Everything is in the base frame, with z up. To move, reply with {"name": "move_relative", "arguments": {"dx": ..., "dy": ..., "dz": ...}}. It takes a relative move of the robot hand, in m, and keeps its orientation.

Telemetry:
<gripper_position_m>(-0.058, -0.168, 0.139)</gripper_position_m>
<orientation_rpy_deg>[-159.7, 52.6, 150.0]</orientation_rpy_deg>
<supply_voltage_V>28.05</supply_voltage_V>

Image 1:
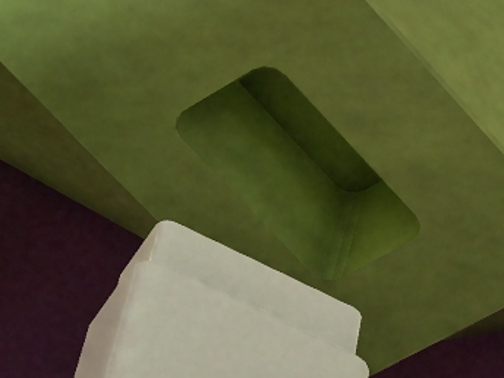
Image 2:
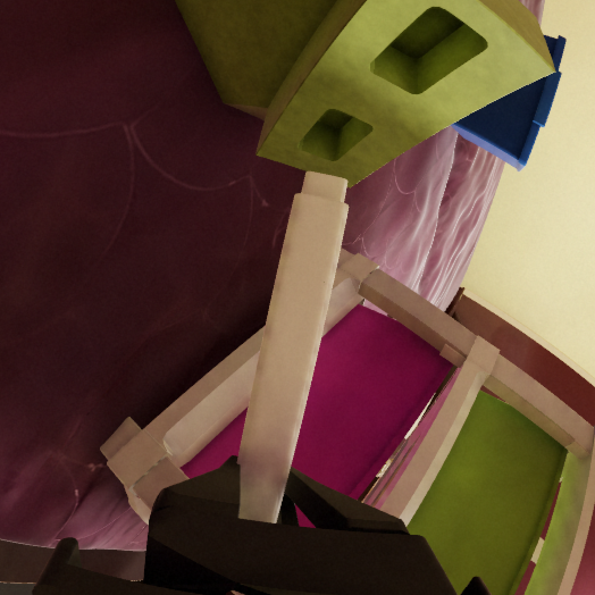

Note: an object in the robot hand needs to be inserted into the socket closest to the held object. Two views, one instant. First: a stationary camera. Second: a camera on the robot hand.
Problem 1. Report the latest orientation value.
[-159.7, 52.6, 150.0]
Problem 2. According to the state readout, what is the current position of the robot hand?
(-0.058, -0.168, 0.139)
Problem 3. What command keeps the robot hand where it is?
{"name": "move_relative", "arguments": {"dx": 0.000, "dy": 0.000, "dz": 0.000}}
